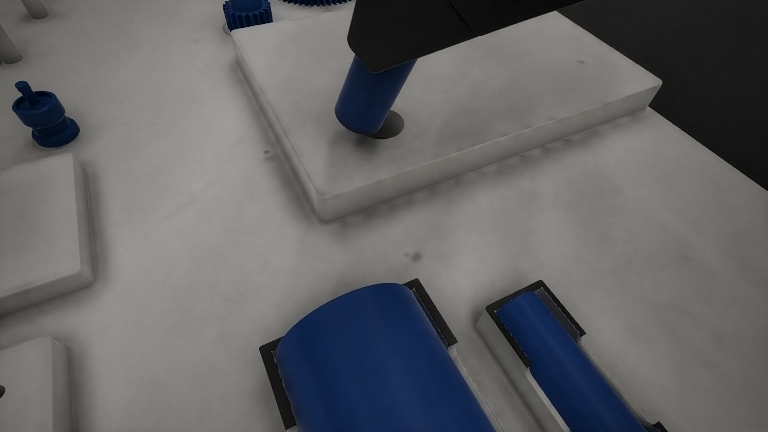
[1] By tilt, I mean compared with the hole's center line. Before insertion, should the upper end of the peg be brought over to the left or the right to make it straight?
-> left
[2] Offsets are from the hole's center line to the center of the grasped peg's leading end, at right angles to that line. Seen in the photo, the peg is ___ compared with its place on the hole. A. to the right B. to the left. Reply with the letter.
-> B
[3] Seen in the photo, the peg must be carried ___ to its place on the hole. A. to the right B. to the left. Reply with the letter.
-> A
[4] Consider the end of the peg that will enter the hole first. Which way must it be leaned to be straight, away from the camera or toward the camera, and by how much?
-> Toward the camera, 7°
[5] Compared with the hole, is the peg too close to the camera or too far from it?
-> Too close
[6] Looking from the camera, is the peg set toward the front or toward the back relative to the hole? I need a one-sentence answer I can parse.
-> It is set toward the front.
